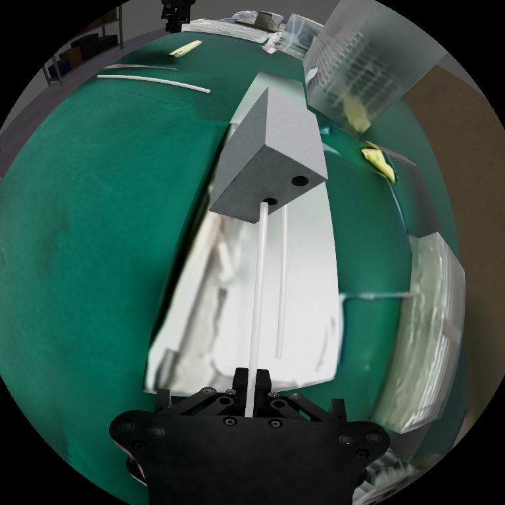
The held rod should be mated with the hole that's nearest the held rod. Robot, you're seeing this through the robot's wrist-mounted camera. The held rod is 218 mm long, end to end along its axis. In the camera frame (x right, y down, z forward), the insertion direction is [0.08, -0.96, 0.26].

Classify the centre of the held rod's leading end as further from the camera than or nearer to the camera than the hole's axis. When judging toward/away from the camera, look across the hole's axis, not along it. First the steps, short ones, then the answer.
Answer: Leading end at [264, 203], hole at [270, 201]
Gap along the axis ≈ 2.9 mm
Pushed straight in, it lands at [264, 198]
Its miss has a component of 2.4 px nearer to the camera
Scale that way ≈ 0.83 px/mm
Offset = 2.4 / 0.83 = 2.9 mm
Answer: nearer
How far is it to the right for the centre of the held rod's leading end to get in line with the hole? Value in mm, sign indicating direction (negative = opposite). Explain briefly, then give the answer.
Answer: Leading end at [264, 203], hole at [270, 201]
Gap along the axis ≈ 2.9 mm
Pushed straight in, it lands at [264, 198]
Its miss has a component of 6.0 px to the left
Scale that way ≈ 1.63 px/mm
Offset = 6.0 / 1.63 = 3.7 mm
Answer: 3.7
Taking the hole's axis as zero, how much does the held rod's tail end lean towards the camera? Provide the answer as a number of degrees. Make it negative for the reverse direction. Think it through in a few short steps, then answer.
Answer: If it were straight, the held rod would be seen about 60° from end-on
It's seen about 63° from end-on
Its tail end leans 63 - 60 = 3° further from the camera, so its leading end points nearer to the camera
Answer: -3
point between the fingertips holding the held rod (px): [251, 379]
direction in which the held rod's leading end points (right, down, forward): [0.07, -0.98, 0.20]
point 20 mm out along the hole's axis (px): [269, 231]
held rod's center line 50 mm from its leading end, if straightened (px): [258, 287]
